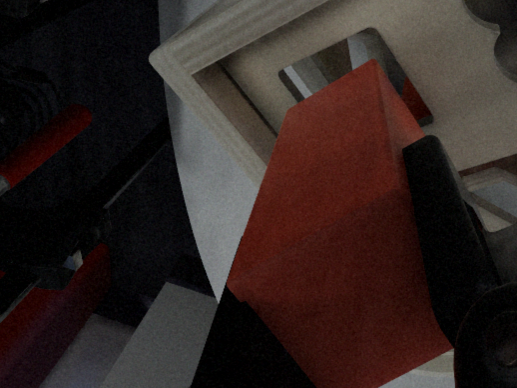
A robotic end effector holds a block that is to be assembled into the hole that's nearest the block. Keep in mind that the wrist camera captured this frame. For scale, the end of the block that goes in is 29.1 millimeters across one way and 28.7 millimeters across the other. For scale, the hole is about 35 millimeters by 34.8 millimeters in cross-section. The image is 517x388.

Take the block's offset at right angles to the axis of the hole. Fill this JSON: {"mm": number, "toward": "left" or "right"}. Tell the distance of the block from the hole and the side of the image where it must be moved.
{"mm": 3, "toward": "left"}

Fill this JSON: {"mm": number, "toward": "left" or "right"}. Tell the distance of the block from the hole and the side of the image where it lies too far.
{"mm": 3, "toward": "right"}

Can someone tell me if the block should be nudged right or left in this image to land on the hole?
It should be nudged left.

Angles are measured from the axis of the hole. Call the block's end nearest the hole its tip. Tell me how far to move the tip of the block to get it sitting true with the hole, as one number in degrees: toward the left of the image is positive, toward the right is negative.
-8°

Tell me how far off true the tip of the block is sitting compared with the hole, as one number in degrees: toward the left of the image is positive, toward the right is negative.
8°

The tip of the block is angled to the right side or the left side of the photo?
It is angled to the left side.

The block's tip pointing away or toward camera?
away

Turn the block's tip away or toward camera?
toward

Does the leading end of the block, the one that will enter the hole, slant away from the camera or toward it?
away

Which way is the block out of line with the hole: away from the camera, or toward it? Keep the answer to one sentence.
It is out of line away from the camera.

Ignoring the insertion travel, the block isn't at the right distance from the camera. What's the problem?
It's too far from the camera.

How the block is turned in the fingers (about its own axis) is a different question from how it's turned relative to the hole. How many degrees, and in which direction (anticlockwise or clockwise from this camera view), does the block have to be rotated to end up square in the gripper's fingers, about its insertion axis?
2°, clockwise
